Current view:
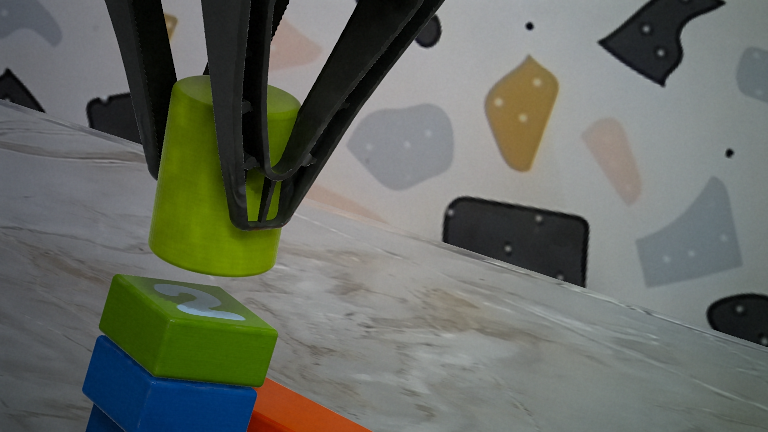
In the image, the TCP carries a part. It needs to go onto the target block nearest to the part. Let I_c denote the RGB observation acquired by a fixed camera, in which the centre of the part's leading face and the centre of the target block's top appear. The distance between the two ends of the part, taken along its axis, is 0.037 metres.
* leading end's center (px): (211, 255)
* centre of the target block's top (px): (196, 301)
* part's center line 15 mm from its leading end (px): (221, 191)
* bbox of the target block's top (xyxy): [111, 271, 282, 331]
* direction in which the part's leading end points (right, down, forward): [-0.17, 0.94, 0.30]
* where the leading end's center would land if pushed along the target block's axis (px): (197, 301)

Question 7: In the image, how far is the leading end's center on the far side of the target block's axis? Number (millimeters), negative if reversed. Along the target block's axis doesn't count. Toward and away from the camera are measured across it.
0.0

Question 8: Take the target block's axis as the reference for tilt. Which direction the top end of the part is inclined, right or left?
It is inclined to the left.

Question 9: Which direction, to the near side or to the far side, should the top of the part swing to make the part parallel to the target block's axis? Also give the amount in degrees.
far side, 5 degrees

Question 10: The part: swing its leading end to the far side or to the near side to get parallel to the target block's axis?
near side
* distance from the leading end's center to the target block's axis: 0.3 mm
